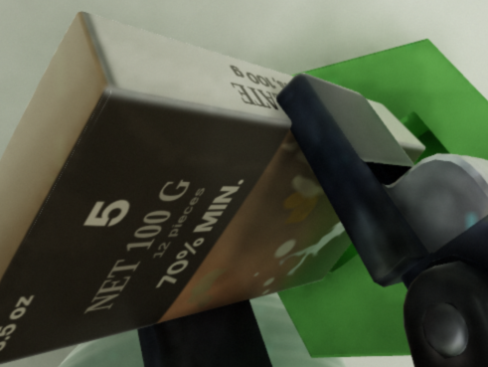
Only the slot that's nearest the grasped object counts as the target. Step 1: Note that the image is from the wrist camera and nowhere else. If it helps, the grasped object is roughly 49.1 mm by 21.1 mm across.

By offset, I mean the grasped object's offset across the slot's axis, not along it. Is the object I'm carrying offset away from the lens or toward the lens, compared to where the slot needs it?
It's offset away from the lens.
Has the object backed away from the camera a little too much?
Yes
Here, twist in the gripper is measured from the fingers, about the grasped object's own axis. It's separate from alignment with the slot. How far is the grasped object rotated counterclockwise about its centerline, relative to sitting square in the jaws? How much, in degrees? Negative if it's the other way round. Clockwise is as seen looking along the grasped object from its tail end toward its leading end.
8.0
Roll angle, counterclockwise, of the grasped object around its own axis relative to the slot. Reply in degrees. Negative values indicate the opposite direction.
7.5
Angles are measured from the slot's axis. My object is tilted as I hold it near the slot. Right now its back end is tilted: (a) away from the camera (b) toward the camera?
a
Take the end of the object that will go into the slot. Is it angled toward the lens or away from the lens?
Toward the lens
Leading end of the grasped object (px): (351, 190)
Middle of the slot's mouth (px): (371, 191)
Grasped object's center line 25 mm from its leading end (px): (285, 190)
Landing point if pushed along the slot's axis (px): (363, 190)
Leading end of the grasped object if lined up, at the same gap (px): (360, 191)
